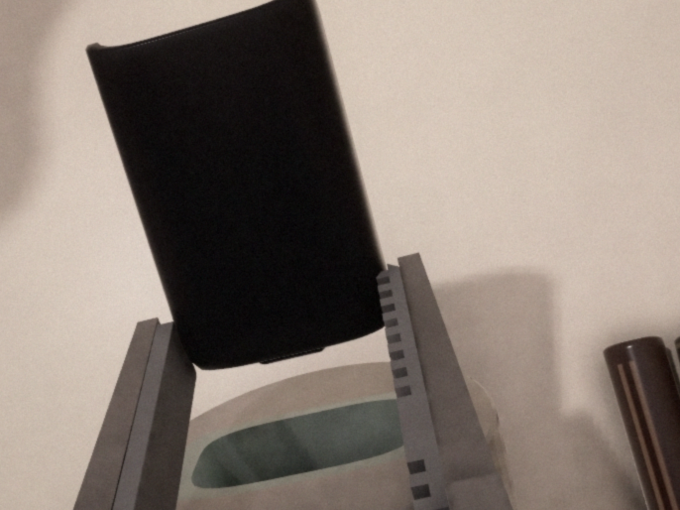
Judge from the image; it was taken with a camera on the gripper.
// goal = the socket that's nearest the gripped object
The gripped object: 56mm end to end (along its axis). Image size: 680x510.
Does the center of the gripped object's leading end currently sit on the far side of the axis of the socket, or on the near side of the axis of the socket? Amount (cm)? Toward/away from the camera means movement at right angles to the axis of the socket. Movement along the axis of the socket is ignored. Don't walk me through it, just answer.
far side, 0.3 cm

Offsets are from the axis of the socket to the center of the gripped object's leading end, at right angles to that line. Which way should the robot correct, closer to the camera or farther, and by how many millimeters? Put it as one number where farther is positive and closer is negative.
-3 mm

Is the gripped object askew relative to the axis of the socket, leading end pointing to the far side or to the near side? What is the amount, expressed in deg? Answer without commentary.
0°

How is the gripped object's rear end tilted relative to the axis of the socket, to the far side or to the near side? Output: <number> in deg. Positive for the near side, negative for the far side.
0

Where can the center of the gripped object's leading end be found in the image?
(296, 345)

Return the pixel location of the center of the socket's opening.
(303, 441)

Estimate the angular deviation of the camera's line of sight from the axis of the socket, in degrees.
66°

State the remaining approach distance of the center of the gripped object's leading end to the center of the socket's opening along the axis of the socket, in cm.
1.6 cm

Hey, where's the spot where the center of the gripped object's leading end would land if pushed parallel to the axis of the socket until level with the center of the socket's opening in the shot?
(320, 430)

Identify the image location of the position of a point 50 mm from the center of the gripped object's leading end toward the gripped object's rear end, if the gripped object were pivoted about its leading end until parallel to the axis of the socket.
(212, 51)
